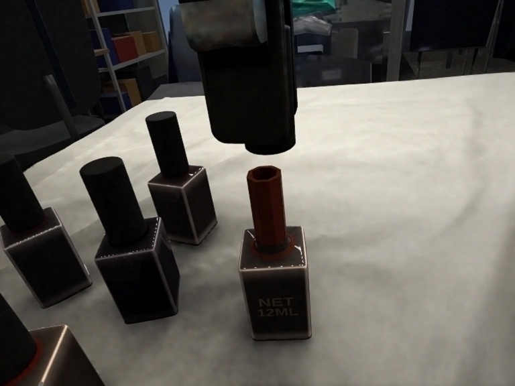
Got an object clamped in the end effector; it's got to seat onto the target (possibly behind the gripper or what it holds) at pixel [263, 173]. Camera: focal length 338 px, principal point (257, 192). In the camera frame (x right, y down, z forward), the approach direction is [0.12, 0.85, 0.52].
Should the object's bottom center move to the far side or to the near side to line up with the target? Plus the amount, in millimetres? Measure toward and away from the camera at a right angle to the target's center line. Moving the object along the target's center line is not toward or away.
2.2 mm to the far side

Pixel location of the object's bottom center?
(270, 144)

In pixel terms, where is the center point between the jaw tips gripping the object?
(256, 123)

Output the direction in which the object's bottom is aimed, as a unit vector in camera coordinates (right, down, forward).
[0.10, 0.85, 0.52]

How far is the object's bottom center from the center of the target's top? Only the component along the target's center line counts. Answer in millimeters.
11.6 mm

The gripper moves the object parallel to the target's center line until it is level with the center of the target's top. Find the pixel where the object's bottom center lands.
(273, 175)
